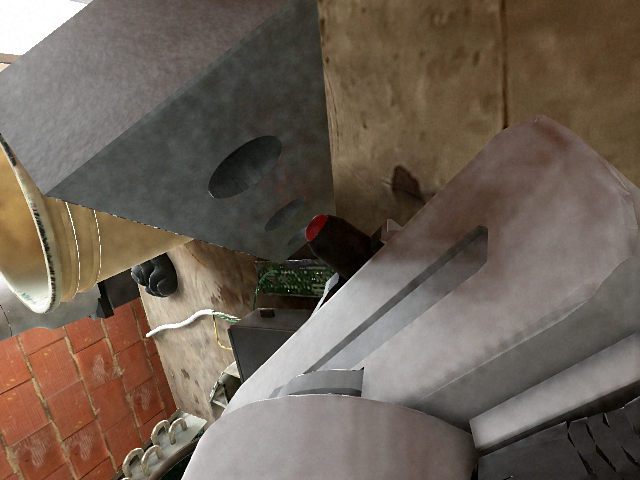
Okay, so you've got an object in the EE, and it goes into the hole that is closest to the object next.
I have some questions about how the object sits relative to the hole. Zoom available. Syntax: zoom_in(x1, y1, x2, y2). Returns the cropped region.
zoom_in(220, 160, 380, 320)
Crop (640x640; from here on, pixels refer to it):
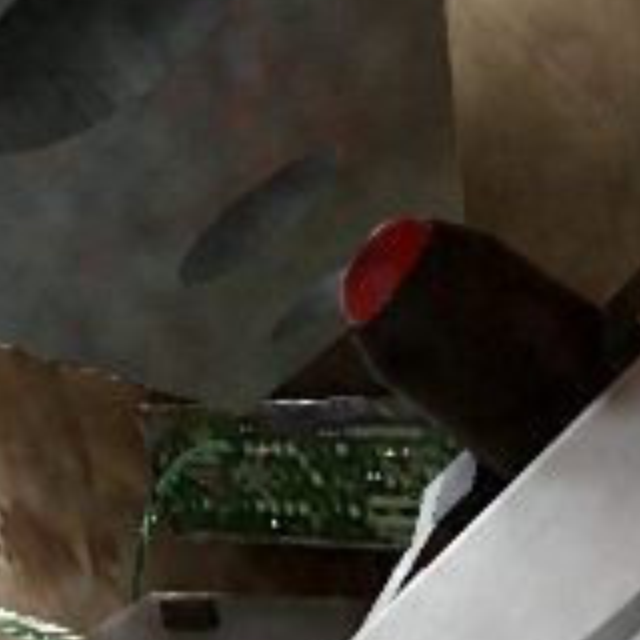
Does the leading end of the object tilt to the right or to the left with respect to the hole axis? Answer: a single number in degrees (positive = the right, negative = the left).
-14
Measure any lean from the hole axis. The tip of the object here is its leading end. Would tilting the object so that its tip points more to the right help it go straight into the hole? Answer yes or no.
yes
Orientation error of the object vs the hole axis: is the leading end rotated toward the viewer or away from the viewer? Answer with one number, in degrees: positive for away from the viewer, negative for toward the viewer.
-18
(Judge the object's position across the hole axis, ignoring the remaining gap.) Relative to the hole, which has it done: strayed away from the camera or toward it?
toward
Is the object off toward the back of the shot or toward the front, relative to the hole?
Toward the front
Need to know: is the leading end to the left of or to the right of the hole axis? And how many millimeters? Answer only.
right, 7.6 mm
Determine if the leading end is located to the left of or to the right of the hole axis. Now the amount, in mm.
right, 7.6 mm
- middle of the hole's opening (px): [261, 218]
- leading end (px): [358, 249]
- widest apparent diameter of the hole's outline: 210 px
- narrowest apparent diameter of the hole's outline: 55 px
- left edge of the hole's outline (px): [180, 284]
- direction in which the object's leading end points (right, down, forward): [-0.80, -0.58, -0.17]
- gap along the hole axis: 13.1 mm
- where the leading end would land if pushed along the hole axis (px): [298, 178]
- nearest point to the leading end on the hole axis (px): [319, 288]
